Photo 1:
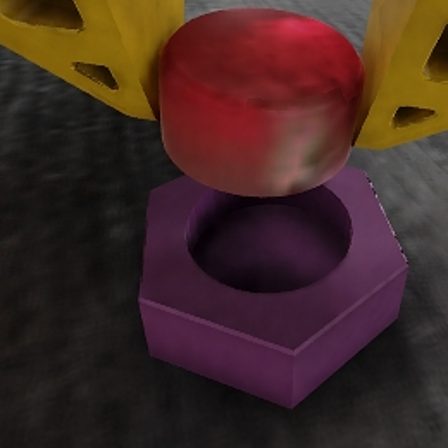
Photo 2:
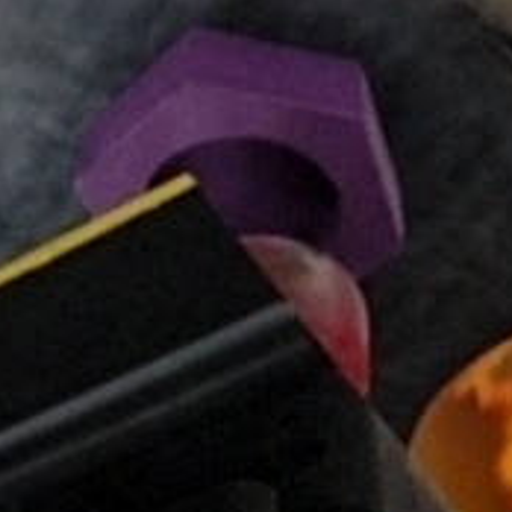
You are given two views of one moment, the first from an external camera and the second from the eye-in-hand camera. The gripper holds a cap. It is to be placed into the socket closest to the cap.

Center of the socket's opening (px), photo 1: [269, 223]
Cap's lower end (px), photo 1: [258, 134]
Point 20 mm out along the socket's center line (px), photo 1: [270, 145]
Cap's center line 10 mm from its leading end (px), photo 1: [263, 86]
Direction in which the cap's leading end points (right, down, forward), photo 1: [-0.13, 0.80, 0.58]
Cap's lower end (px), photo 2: [260, 316]
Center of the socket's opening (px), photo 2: [241, 217]
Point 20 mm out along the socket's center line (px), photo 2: [237, 297]
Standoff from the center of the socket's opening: 25 mm
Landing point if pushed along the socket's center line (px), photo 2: [263, 215]
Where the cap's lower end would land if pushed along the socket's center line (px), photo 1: [259, 235]

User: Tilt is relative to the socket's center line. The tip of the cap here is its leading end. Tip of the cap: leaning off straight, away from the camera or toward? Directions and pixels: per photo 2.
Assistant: Away

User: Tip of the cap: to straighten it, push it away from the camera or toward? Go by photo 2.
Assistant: Toward

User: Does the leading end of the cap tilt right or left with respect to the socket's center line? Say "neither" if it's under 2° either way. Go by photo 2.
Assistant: neither

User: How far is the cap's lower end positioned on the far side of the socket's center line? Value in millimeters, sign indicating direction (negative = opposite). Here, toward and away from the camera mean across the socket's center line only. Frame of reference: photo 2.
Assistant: -1
